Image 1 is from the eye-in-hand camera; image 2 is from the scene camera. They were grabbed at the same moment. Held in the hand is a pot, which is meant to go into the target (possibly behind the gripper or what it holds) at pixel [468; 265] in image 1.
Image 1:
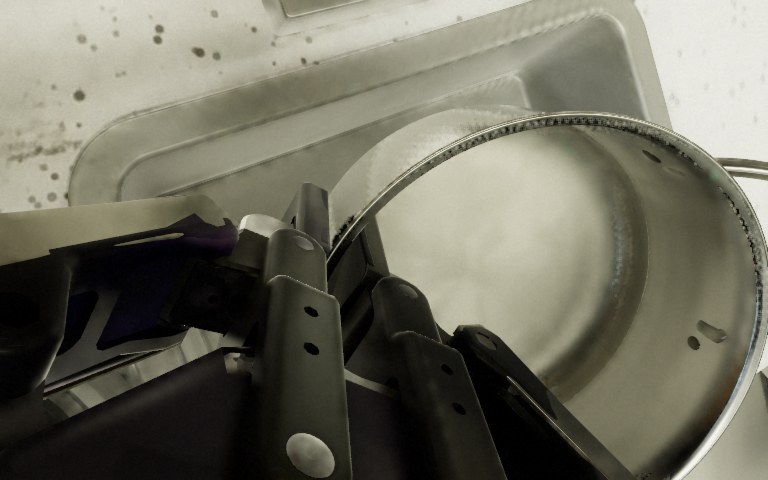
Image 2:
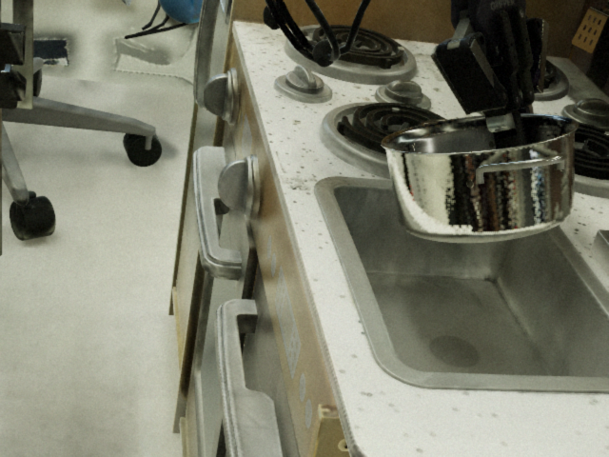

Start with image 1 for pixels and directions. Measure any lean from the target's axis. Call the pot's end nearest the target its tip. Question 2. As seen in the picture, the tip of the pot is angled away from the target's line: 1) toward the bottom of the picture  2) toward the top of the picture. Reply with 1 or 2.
2
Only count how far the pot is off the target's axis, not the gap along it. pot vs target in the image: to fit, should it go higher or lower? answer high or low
high
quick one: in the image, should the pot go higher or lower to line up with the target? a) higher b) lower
a
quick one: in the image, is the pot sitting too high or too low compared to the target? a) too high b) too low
b
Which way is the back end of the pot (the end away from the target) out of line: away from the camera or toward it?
Toward it
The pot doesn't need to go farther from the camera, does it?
Yes, it does.
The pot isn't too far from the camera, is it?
No, it isn't.
